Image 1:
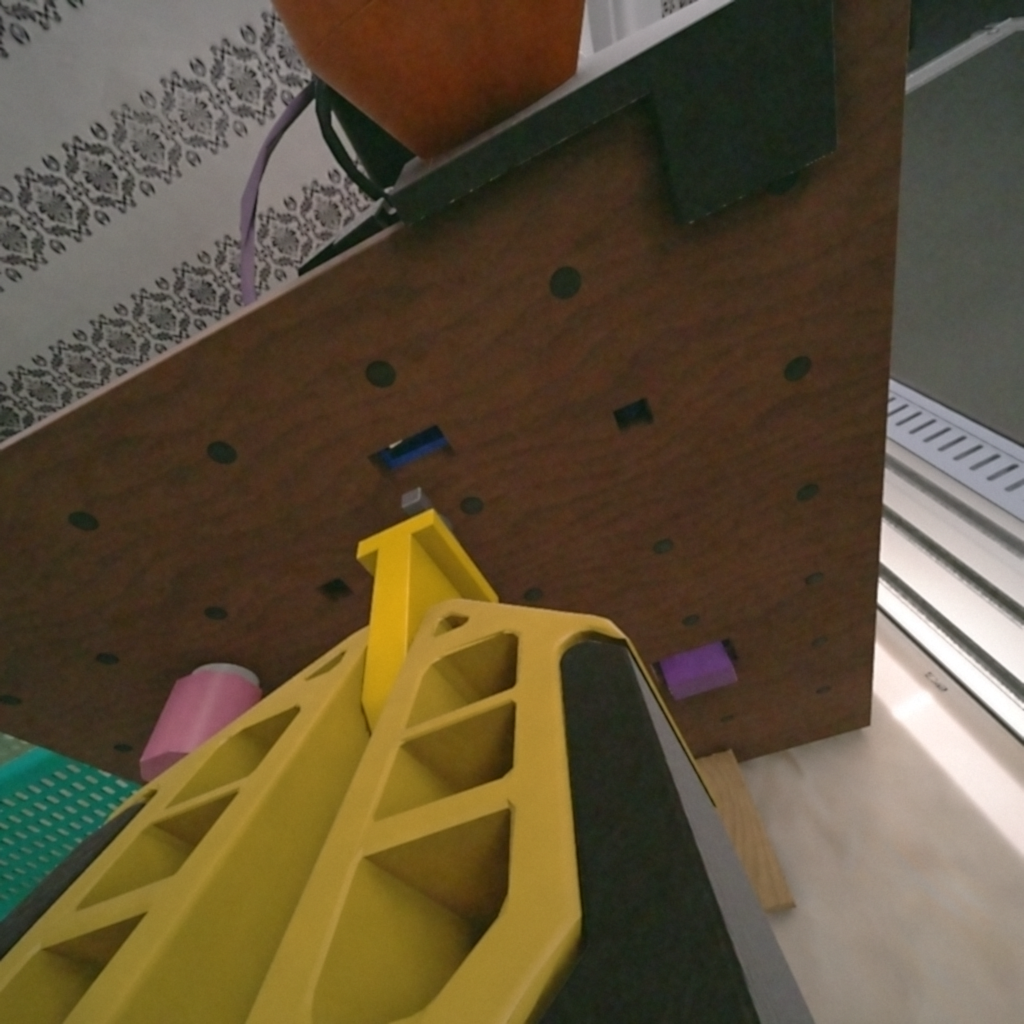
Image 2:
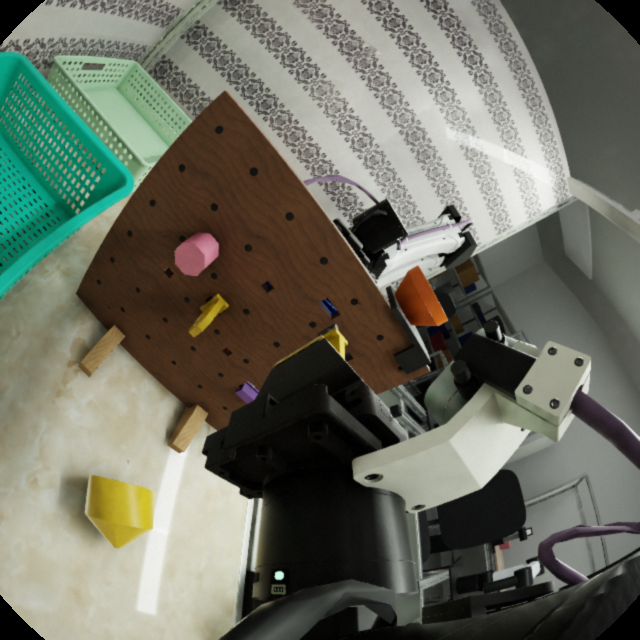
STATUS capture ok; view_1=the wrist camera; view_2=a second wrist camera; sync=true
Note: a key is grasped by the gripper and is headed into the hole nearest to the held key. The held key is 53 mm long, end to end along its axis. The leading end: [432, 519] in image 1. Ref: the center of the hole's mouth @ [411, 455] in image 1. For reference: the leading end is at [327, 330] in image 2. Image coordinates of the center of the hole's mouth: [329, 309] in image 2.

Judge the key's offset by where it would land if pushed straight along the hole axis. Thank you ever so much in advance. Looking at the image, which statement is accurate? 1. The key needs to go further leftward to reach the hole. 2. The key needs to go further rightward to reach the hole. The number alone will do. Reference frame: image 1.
1

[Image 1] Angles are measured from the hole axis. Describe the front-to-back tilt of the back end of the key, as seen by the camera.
Leaning toward the camera

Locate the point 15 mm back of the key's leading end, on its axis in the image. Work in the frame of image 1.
[432, 572]

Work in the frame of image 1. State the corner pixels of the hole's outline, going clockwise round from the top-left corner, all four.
[367, 457], [436, 424], [456, 454], [388, 484]

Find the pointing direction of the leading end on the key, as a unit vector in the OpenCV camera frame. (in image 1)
[-0.12, -0.60, 0.79]

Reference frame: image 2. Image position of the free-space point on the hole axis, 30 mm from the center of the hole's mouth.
[325, 331]

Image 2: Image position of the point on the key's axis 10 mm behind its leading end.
[327, 338]

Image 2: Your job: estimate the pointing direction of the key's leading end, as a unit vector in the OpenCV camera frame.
[0.04, -0.55, 0.83]

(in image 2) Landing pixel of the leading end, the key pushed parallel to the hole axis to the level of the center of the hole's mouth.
[330, 313]

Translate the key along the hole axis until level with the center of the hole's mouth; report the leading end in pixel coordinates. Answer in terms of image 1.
[432, 454]

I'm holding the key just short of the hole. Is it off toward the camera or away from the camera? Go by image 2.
It's off away from the camera.
